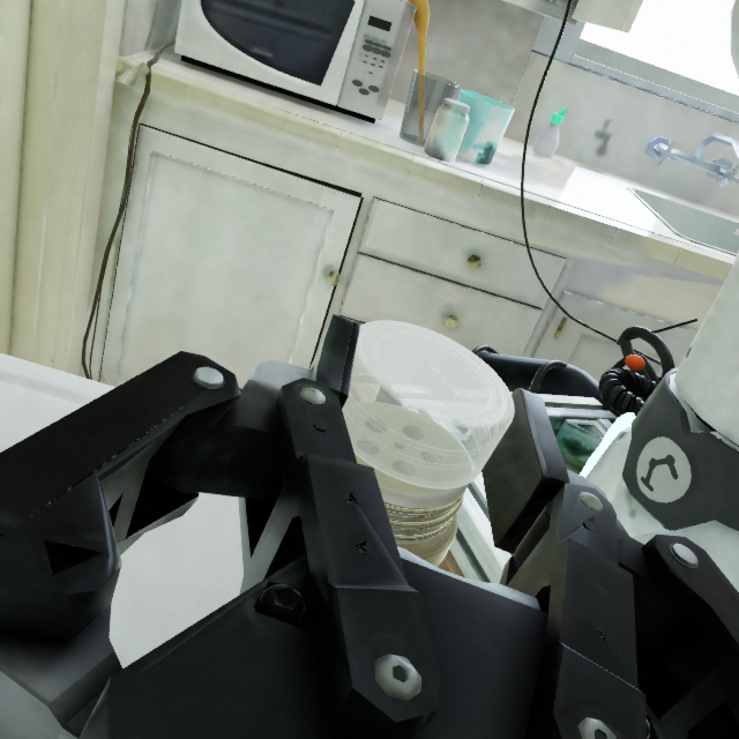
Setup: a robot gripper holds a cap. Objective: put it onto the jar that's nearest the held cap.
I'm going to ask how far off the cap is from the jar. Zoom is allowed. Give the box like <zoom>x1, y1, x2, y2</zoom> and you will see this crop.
<zoom>280, 280, 530, 530</zoom>
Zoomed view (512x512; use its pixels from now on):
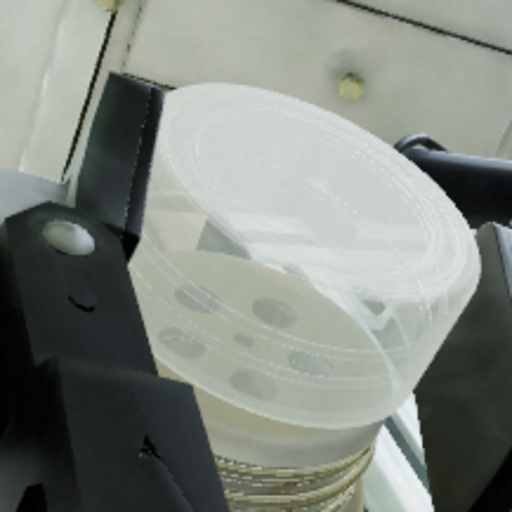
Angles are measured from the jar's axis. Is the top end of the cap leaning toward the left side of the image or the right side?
Right side
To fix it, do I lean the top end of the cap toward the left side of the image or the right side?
Left side
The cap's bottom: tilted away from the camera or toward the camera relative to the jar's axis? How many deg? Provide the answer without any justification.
0°
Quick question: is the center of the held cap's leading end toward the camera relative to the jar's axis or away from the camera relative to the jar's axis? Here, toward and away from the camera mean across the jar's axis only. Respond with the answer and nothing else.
away
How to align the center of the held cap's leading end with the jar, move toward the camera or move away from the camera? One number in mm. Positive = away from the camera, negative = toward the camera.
-1.7
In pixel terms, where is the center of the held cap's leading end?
(254,300)
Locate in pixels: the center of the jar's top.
(244,338)
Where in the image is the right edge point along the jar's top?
(395,397)
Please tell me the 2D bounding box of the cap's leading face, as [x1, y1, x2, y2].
[88, 191, 414, 428]
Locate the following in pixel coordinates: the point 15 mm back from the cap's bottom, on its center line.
(306,205)
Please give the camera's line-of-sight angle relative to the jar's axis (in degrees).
57°
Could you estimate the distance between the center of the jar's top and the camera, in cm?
17.5 cm
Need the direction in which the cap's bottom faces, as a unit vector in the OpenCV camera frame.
[-0.38, 0.79, 0.48]
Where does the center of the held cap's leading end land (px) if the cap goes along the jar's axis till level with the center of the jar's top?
(243,330)
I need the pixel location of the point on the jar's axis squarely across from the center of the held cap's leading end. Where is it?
(256,308)
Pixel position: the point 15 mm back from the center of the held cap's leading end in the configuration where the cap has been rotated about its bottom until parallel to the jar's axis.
(293,199)
